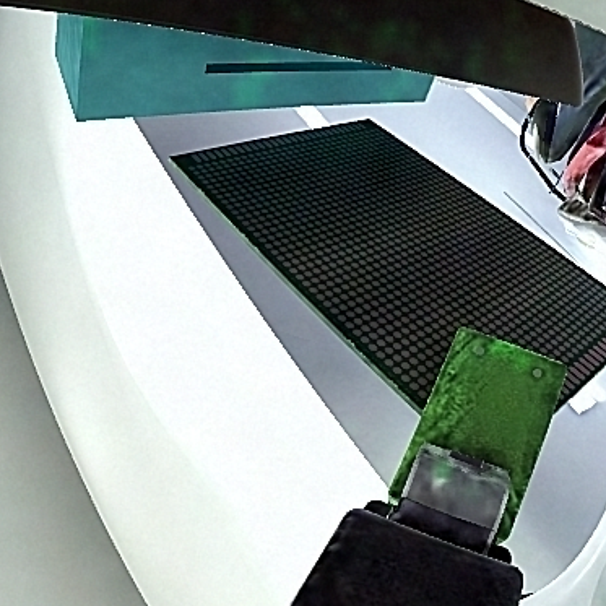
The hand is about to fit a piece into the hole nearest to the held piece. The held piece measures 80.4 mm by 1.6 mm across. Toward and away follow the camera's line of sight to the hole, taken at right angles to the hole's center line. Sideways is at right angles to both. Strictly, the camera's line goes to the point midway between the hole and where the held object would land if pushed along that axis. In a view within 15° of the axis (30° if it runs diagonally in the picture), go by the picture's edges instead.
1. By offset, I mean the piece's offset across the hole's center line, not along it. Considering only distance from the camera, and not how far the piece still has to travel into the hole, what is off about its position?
It is too close to the camera

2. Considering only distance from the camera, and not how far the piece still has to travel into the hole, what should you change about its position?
Move it farther from the camera

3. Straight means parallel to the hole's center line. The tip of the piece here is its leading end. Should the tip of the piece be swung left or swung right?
It should be swung right.

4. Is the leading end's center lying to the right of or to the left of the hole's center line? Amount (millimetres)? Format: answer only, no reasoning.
left, 23.1 mm

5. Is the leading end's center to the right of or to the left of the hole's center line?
left

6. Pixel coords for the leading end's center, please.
[279, 136]

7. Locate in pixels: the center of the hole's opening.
[307, 66]

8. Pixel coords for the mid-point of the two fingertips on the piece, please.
[501, 367]

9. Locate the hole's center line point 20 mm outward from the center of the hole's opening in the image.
[332, 94]

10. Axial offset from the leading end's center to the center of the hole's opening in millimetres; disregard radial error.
35.8 mm

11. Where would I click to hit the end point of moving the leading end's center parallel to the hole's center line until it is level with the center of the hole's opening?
[237, 81]
